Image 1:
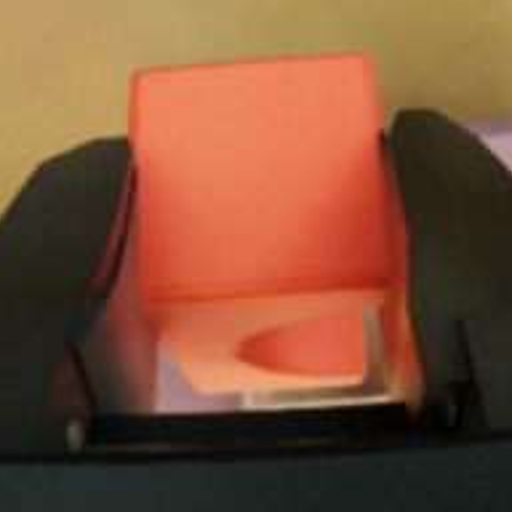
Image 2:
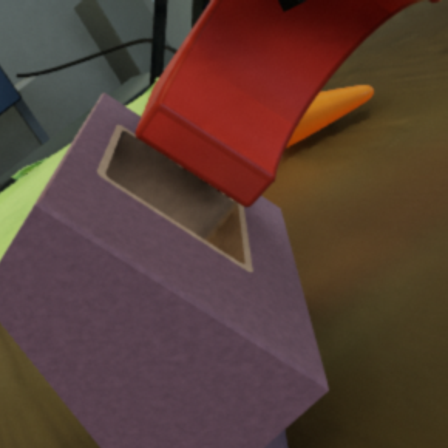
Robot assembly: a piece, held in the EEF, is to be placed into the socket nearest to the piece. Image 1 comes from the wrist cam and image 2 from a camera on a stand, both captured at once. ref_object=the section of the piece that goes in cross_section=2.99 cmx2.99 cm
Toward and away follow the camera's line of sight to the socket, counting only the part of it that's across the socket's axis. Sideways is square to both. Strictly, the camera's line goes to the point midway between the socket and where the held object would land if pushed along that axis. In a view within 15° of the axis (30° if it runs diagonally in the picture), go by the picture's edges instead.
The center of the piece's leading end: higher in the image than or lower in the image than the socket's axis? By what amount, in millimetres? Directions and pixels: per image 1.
Lower, 1.3 mm

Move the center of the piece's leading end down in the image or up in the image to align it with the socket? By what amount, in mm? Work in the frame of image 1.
Up, 1.3 mm

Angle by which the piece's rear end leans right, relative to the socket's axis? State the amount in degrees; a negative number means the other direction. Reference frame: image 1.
8.9

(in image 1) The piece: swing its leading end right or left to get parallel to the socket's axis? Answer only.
Right

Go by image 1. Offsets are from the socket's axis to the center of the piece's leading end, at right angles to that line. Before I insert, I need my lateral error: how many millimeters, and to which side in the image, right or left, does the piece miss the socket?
10.5 mm, left

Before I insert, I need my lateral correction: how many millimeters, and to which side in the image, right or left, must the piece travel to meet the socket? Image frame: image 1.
10.5 mm, right
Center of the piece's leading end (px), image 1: [275, 310]
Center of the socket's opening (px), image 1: [338, 310]
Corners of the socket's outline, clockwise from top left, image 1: [247, 236], [418, 215], [437, 390], [252, 406]
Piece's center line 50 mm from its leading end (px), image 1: [254, 196]
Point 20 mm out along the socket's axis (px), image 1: [322, 277]
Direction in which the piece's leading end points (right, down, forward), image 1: [0.10, 0.36, 0.93]
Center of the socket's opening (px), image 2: [178, 191]
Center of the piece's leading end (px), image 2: [196, 146]
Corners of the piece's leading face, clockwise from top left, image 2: [152, 87], [251, 153], [247, 212], [131, 137]
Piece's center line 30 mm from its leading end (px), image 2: [285, 31]
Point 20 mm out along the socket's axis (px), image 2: [236, 115]
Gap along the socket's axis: 7.9 mm
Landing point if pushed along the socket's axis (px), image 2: [176, 173]
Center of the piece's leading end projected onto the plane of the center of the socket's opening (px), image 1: [283, 321]

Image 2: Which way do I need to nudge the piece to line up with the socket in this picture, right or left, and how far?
Right, 2.9 mm
